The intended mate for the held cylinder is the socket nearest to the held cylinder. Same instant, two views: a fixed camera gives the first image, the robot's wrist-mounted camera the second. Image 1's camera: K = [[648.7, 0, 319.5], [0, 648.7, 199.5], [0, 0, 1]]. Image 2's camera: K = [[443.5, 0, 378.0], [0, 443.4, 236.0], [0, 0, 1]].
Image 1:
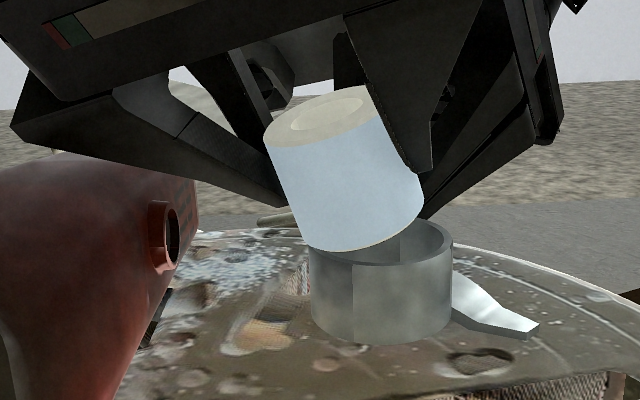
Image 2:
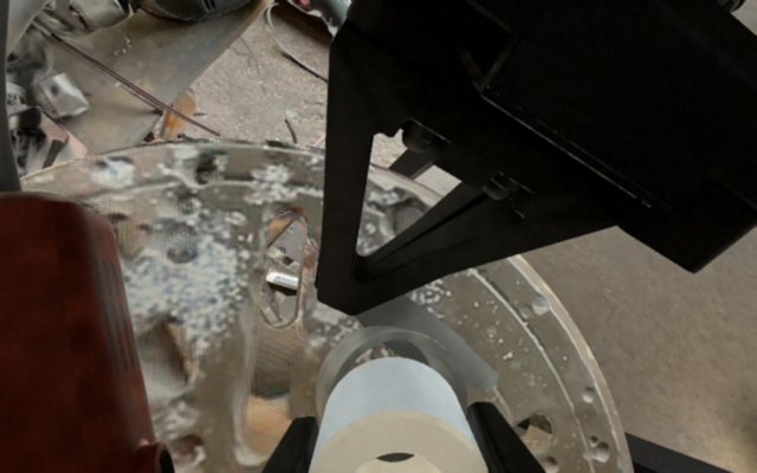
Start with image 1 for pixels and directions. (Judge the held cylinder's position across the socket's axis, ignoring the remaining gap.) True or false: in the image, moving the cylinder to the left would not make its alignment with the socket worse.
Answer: False
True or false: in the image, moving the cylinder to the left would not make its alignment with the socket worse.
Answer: False
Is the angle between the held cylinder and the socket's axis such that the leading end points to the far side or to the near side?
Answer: far side
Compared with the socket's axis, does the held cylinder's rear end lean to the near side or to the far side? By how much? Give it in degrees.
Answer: 8° to the near side
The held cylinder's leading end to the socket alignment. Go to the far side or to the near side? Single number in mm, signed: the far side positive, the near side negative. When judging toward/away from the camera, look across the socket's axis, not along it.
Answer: 2
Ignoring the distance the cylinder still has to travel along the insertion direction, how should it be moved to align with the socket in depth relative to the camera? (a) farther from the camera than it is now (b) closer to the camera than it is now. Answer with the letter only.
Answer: a
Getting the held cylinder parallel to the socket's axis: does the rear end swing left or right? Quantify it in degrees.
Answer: 16° right
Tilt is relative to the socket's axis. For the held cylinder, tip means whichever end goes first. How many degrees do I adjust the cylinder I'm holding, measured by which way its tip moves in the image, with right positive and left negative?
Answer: -16°
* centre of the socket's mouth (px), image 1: (379, 237)
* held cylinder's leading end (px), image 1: (363, 219)
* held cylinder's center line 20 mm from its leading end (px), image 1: (340, 154)
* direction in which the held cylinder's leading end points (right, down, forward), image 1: [0.33, 0.86, 0.40]
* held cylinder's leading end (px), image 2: (392, 422)
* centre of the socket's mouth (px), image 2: (400, 406)
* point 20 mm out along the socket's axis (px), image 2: (428, 427)
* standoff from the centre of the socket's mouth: 6 mm
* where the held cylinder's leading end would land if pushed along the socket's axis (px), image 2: (386, 416)
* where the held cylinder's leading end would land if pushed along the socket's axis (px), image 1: (363, 239)
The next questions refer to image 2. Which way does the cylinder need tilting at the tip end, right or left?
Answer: Left
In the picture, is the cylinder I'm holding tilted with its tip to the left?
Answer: No
